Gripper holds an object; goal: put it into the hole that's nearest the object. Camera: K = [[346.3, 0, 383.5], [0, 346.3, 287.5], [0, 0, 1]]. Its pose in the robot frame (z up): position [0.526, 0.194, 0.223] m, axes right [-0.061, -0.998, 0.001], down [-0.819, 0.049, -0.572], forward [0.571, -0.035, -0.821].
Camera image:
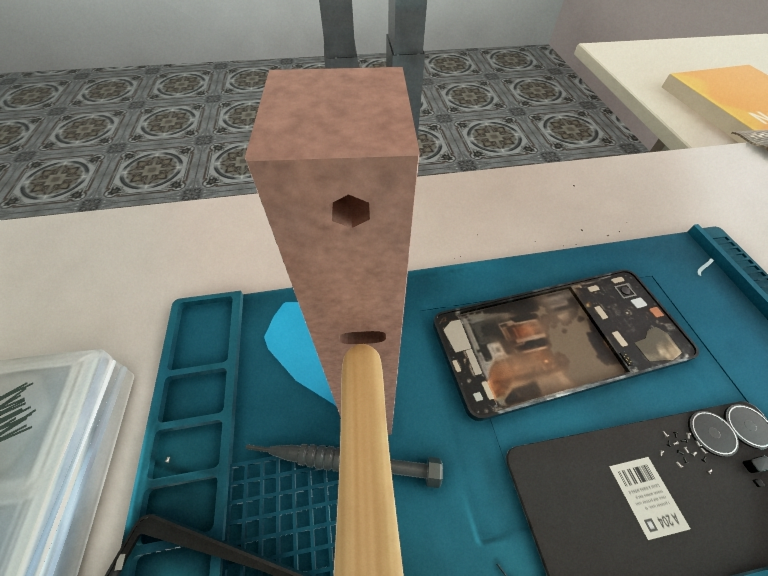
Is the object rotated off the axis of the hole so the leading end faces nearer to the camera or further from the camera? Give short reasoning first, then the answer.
If it were straight, the object would be seen about 65° from end-on
It's seen about 57° from end-on
Its tail end leans 65 - 57 = 8° nearer to the camera, so its leading end points further from the camera
Final answer: Further

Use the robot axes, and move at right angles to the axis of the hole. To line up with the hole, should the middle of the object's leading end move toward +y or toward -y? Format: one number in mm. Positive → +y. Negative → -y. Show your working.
Move to the right ≈ 0.5 mm, along [0.00, -1.00, -0.04]
Move further from the camera ≈ 6.6 mm, along [0.00, 0.04, -1.00]
y: 0.5 × -1.0 + 6.6 × 0.04 = -0.2 mm
Final answer: -0.2

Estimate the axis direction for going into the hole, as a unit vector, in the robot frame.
[1.00, 0.00, 0.00]

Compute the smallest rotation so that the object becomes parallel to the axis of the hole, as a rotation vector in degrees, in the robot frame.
[0, -8, -1]

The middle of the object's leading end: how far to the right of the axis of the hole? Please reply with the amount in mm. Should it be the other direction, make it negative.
-0.5

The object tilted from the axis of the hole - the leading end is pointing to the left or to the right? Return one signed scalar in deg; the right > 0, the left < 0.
0

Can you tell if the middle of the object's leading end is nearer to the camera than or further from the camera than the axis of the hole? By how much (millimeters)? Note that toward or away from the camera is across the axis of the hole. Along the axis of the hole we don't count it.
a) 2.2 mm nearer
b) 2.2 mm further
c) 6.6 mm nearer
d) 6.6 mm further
c

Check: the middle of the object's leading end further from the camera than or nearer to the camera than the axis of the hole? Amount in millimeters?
6.6 mm nearer
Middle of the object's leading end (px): [361, 346]
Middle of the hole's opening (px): [362, 337]
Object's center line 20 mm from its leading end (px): [363, 421]
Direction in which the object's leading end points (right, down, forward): [-0.07, -0.73, 0.68]
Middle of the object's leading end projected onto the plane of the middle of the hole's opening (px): [360, 326]
